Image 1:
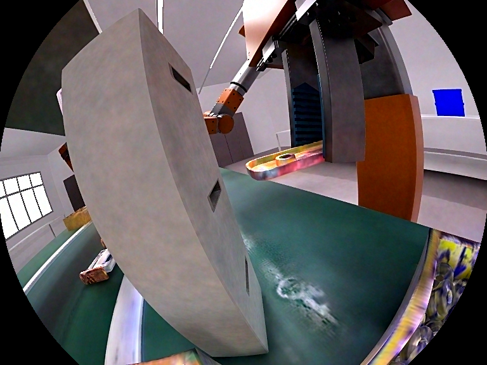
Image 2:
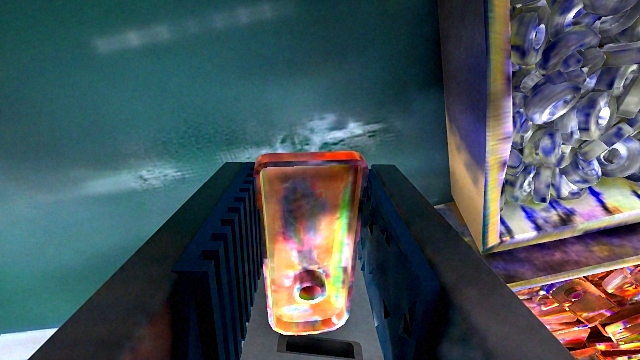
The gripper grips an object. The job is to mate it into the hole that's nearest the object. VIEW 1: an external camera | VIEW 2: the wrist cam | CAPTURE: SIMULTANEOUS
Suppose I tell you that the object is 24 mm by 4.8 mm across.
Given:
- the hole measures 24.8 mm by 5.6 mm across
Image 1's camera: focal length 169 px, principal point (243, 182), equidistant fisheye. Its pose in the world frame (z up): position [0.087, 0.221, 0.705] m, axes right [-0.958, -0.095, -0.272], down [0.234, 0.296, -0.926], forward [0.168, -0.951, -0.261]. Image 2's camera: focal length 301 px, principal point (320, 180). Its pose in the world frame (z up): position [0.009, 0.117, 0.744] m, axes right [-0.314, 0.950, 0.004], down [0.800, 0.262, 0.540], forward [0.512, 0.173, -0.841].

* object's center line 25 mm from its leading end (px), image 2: (309, 274)
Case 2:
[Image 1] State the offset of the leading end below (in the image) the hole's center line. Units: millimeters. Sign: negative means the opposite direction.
-4.8
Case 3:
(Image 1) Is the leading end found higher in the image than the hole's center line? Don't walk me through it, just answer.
yes
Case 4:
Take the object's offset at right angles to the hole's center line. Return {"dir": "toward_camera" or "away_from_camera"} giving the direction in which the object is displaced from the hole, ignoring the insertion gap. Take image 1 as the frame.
{"dir": "away_from_camera"}
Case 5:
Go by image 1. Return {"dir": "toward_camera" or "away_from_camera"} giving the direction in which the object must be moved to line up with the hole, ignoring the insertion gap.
{"dir": "toward_camera"}
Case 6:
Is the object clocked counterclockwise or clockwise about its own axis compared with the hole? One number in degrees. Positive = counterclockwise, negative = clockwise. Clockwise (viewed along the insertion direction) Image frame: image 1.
6.5
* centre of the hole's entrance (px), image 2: (320, 346)
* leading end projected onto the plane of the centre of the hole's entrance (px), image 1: (216, 181)
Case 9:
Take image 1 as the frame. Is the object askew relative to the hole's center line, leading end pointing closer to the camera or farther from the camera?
closer
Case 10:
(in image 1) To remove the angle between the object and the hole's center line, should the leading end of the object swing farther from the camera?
yes
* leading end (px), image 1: (248, 172)
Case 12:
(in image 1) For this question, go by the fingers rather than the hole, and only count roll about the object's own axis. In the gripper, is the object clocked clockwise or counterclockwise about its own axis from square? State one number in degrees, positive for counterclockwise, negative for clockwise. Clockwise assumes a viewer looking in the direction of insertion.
5.1
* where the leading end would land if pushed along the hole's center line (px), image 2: (300, 353)
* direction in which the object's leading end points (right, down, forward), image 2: [-0.03, 0.84, 0.54]
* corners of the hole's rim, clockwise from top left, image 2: (287, 335), (353, 343), (354, 358), (285, 350)
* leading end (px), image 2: (308, 326)
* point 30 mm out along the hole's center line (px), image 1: (280, 174)
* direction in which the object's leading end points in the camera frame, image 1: [-0.94, 0.31, -0.11]
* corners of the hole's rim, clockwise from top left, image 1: (217, 180), (221, 190), (214, 209), (209, 196)
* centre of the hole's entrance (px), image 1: (216, 192)
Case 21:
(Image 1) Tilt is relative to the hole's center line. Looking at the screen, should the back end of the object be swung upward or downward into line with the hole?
downward
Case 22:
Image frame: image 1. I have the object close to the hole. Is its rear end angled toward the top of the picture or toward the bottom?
Top
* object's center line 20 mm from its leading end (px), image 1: (286, 161)
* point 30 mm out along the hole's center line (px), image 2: (340, 294)
